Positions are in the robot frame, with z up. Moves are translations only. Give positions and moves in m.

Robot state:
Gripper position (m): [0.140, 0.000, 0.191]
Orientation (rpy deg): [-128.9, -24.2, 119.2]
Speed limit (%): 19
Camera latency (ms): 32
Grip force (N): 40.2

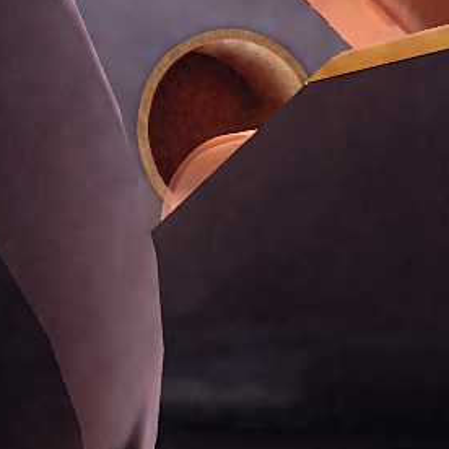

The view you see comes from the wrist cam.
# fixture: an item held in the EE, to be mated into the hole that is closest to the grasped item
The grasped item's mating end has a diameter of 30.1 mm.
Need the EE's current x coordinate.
0.140
